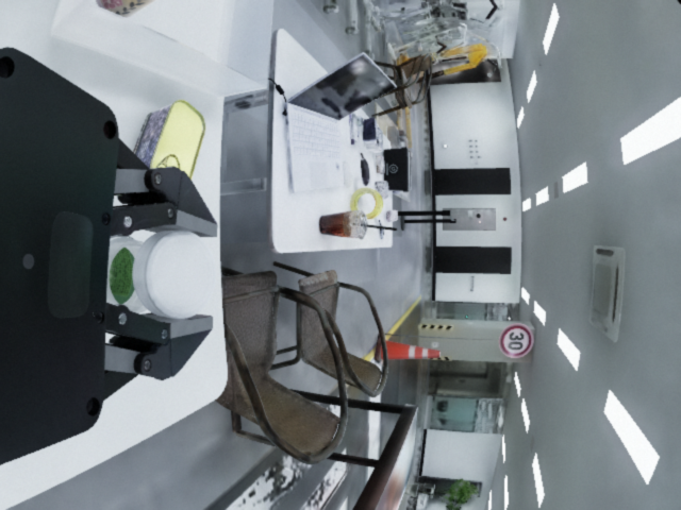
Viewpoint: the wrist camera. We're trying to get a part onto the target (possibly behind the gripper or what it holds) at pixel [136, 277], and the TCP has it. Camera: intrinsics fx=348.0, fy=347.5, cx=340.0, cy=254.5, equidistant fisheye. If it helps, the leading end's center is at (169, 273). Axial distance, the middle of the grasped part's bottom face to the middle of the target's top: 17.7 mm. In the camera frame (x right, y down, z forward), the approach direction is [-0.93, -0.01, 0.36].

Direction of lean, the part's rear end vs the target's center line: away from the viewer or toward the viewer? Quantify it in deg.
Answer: toward, 8 degrees
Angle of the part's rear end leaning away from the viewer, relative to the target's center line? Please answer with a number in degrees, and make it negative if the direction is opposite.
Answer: -8
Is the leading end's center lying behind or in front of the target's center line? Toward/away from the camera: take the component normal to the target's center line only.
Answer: behind
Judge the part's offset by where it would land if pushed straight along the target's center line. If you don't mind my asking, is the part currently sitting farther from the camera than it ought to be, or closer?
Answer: farther
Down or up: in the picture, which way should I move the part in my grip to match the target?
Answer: down
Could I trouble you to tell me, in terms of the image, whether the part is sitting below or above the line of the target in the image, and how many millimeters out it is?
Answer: Above, 2.8 mm
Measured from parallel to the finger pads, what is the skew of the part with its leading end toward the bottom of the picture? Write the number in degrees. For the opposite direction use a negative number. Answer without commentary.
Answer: 0
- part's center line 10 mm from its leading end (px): (181, 274)
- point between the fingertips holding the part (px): (191, 275)
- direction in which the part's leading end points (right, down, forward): [-0.87, 0.00, 0.49]
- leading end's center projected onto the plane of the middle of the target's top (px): (146, 272)
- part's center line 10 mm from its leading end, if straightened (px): (184, 274)
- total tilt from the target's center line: 8 degrees
